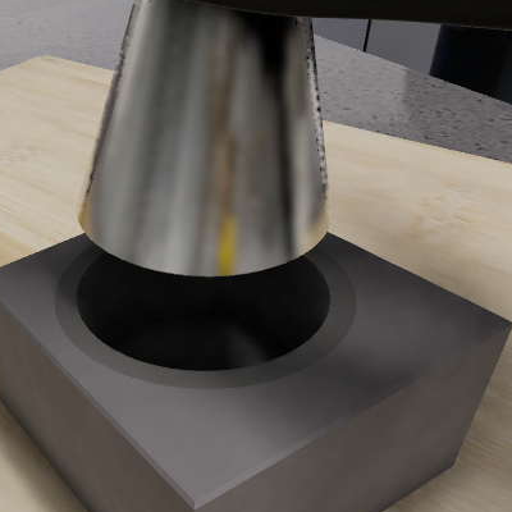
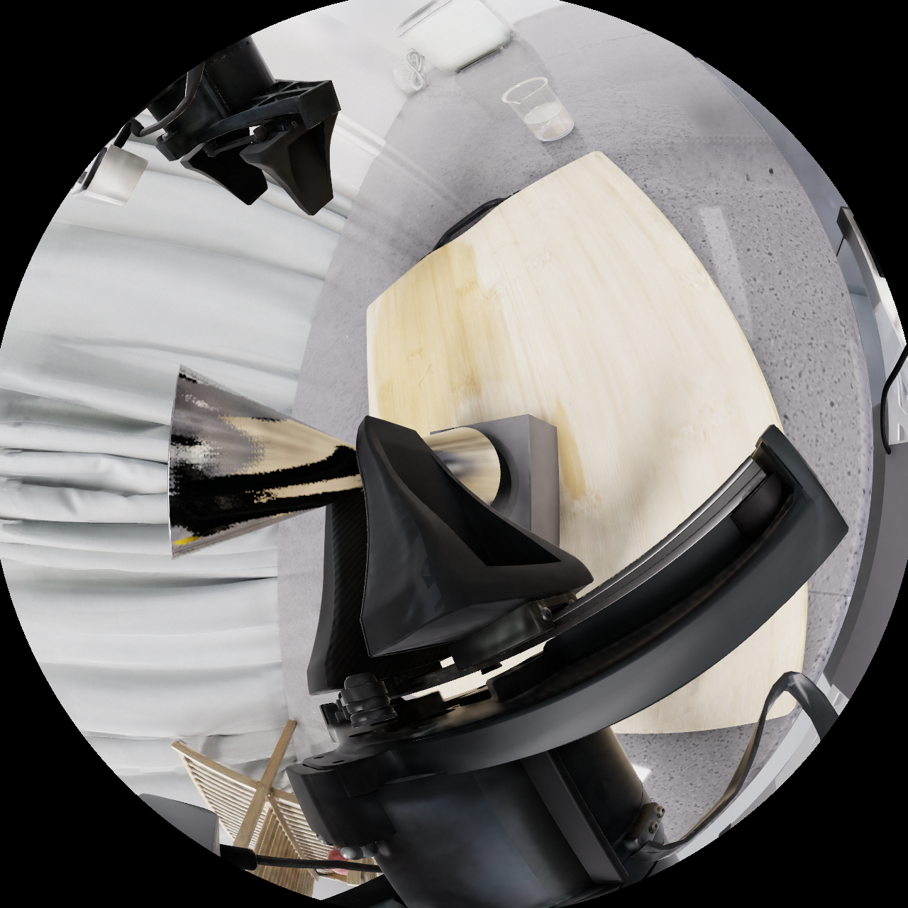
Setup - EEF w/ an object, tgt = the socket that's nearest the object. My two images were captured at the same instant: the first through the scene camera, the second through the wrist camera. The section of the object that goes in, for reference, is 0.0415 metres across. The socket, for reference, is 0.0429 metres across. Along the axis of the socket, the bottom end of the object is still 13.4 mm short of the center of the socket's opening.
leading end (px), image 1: (199, 205)
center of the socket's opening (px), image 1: (198, 289)
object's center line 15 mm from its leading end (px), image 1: (207, 118)
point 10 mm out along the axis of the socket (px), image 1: (200, 239)
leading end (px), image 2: (460, 473)
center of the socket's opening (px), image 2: (473, 484)
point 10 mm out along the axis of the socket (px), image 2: (459, 484)
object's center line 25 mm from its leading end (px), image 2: (421, 472)
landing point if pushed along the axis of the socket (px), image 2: (478, 475)
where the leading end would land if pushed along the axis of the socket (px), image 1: (196, 271)
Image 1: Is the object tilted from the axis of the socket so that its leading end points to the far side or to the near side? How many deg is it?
1° to the far side
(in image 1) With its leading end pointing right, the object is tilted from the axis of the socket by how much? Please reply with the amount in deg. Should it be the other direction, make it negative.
-3
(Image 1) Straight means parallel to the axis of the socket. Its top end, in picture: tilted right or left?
right
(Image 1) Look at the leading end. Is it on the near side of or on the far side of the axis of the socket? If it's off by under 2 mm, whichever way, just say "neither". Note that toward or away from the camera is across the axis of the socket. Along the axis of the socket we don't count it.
far side
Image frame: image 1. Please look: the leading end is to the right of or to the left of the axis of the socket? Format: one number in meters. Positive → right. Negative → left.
-0.0004
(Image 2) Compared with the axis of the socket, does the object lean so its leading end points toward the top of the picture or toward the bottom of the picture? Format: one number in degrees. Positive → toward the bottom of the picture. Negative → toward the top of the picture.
-3
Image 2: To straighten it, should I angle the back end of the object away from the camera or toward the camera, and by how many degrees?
Away from the camera, 2 degrees
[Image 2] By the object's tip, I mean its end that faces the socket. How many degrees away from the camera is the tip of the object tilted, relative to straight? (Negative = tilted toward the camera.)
2°
